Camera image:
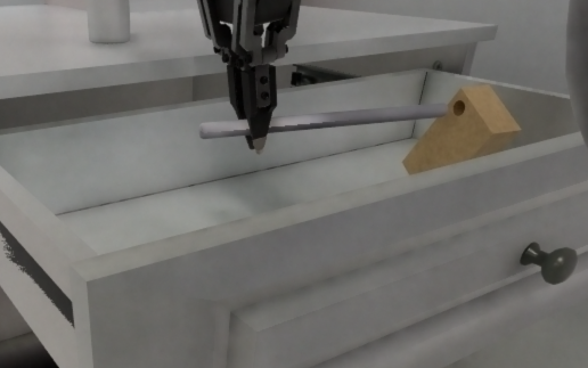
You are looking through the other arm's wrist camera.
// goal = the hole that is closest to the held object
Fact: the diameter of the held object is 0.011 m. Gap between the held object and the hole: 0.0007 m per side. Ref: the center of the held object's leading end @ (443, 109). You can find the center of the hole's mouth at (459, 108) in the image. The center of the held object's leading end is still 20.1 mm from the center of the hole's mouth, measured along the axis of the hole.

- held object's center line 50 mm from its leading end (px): (393, 114)
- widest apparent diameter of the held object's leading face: 14 px
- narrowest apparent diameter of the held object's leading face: 10 px
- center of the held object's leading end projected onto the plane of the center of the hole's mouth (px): (463, 107)
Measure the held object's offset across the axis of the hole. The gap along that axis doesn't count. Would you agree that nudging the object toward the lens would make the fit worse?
Yes
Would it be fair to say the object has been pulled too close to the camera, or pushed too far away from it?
pulled
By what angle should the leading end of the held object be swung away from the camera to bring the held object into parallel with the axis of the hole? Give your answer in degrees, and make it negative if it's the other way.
-0.2
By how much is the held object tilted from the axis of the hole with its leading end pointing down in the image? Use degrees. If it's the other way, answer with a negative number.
1.0
